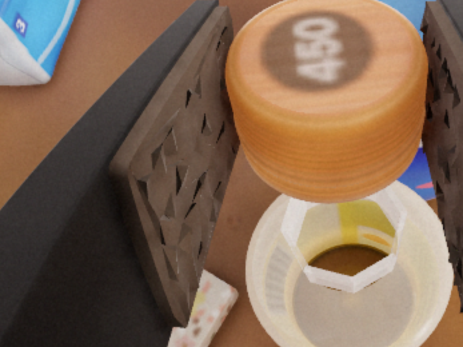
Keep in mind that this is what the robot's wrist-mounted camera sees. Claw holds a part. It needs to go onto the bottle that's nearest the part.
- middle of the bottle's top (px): [344, 221]
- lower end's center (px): [330, 125]
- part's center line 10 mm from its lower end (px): [327, 87]
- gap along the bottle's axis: 22.4 mm
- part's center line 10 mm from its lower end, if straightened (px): [327, 97]
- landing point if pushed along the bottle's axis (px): [336, 172]

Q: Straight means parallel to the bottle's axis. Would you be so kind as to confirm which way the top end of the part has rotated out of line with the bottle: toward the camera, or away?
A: Away

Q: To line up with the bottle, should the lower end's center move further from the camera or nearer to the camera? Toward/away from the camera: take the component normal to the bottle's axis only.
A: nearer

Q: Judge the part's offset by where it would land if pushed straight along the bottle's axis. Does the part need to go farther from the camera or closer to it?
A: Closer to the camera, by 11.3 mm.
